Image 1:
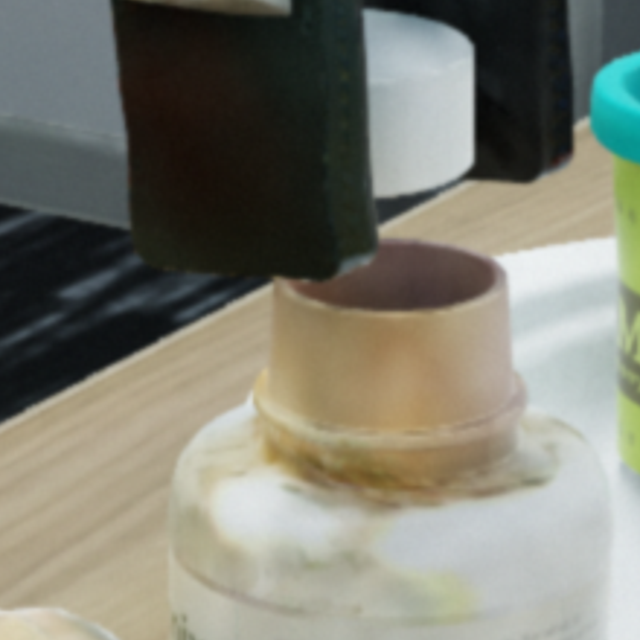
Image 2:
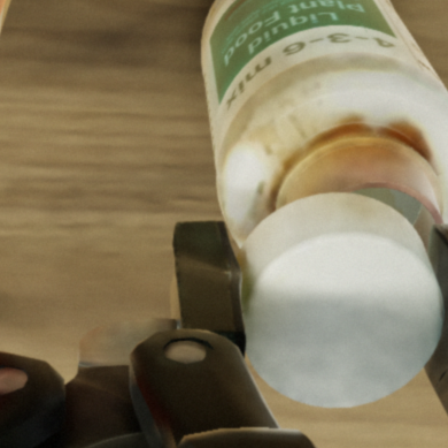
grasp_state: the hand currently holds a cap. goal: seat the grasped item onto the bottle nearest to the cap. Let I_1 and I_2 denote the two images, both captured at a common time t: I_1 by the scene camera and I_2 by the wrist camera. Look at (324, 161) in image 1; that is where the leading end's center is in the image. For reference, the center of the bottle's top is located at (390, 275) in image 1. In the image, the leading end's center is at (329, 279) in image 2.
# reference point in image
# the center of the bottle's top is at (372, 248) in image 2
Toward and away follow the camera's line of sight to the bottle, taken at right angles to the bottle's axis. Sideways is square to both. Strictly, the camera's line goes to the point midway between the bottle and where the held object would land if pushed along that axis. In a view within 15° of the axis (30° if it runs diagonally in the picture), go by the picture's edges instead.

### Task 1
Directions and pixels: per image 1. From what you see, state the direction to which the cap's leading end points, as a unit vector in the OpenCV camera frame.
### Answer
[0.02, 0.94, 0.35]

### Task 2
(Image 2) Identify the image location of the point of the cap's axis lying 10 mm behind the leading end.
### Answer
(341, 319)

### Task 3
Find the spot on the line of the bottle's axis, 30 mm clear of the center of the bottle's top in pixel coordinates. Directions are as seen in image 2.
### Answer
(414, 362)

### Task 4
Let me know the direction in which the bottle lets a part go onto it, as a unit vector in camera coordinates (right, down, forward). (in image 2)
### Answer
[0.01, -0.41, 0.91]

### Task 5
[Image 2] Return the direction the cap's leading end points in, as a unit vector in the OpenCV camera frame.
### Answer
[-0.01, -0.42, 0.91]

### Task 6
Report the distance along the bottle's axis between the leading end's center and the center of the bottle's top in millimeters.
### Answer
13 mm

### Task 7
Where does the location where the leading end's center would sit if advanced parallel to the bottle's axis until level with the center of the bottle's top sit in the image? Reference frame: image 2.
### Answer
(316, 235)

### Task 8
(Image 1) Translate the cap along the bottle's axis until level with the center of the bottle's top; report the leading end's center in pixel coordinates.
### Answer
(323, 296)

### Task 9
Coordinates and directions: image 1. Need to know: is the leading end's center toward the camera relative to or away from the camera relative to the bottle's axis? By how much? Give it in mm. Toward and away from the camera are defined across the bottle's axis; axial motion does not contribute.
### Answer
Toward, 6 mm

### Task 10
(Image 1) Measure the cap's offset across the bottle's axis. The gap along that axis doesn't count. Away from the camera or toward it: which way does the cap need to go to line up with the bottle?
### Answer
away

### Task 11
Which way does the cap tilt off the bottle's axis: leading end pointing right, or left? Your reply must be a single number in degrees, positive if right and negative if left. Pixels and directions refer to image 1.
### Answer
-1
